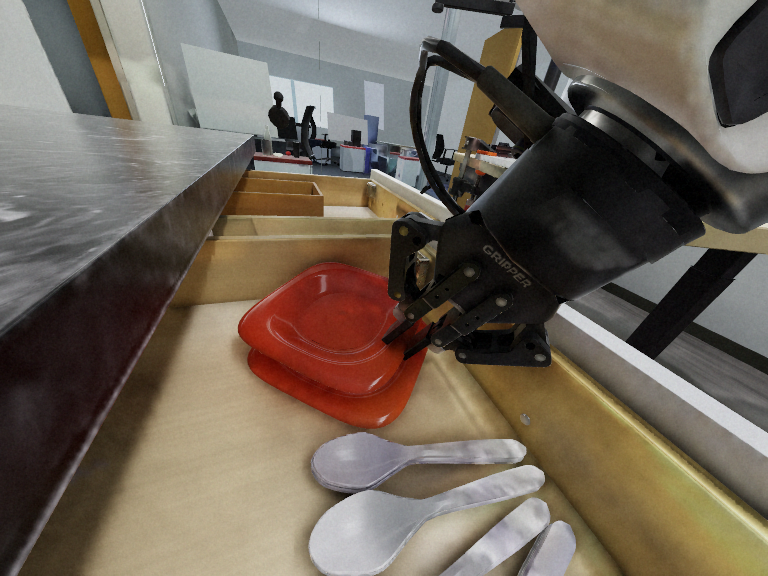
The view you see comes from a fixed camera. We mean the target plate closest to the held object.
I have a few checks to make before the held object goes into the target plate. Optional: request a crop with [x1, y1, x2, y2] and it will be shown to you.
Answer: [170, 250, 480, 560]
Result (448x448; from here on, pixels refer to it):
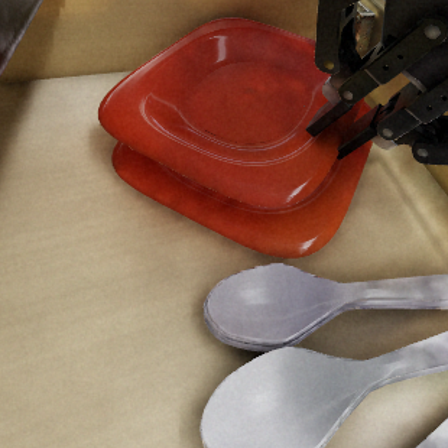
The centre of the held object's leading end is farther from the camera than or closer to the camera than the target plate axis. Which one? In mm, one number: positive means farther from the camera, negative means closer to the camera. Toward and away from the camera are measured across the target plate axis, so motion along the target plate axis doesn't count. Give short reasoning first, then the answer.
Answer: Bottom at [248, 98], target plate at [259, 125]
Gap along the axis ≈ 20.3 mm
Pushed straight in, it lands at [247, 120]
Its miss has a component of 5.0 px farther from the camera
Scale that way ≈ 0.95 px/mm
Offset = 5.0 / 0.95 = 5.3 mm
=> 5.3
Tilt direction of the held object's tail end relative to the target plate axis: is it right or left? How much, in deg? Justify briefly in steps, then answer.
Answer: Bottom at [248, 98]
10 mm back along its center line: [248, 88]
If it were straight, that would be at [249, 87]
The difference has a component of 0.5 px left
At about 1.46 px/mm, that's 0.5 / 1.46 = 0.3 mm
Its tail end leans asin(0.3 / 10) = 2° that way, so its bottom points right
=> Left, 2°
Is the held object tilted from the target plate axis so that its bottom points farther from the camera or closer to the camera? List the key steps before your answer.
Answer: Bottom at [248, 98]
10 mm back along its center line: [248, 88]
If it were straight, that would be at [249, 87]
The difference has a component of 0.6 px closer to the camera
At about 0.89 px/mm, that's 0.6 / 0.89 = 0.7 mm
Its tail end leans asin(0.7 / 10) = 4° that way, so its bottom points farther from the camera
=> Farther
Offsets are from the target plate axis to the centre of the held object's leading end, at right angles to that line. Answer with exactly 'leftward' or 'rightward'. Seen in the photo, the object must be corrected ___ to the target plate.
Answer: rightward
